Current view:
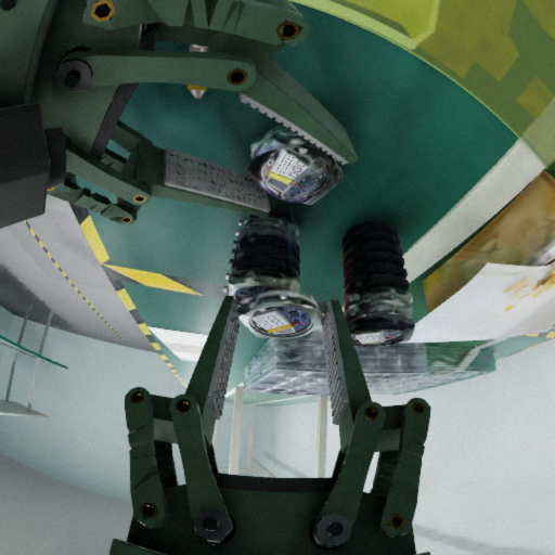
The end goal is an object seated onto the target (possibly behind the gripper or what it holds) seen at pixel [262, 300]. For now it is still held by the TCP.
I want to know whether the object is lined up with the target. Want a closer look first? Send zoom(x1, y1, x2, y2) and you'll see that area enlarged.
zoom(180, 210, 380, 410)
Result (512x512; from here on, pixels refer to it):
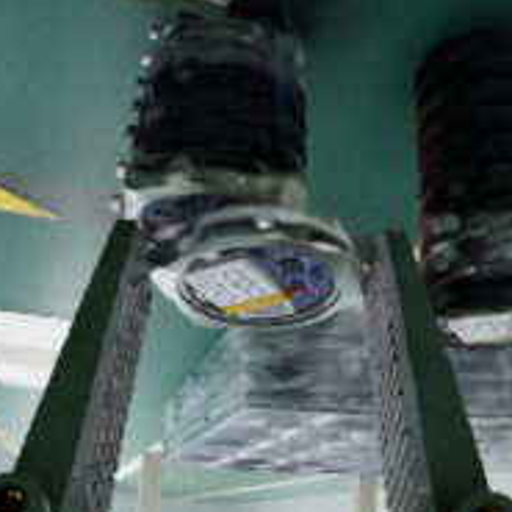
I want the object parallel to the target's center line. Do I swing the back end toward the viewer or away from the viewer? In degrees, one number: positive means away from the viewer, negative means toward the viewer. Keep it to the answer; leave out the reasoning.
10
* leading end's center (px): [260, 255]
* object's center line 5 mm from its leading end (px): [259, 274]
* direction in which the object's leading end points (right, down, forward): [0.04, -0.78, 0.62]
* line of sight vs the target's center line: 66 degrees
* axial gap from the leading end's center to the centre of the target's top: 5 mm
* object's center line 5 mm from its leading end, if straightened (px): [259, 275]
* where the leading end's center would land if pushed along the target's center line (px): [261, 234]
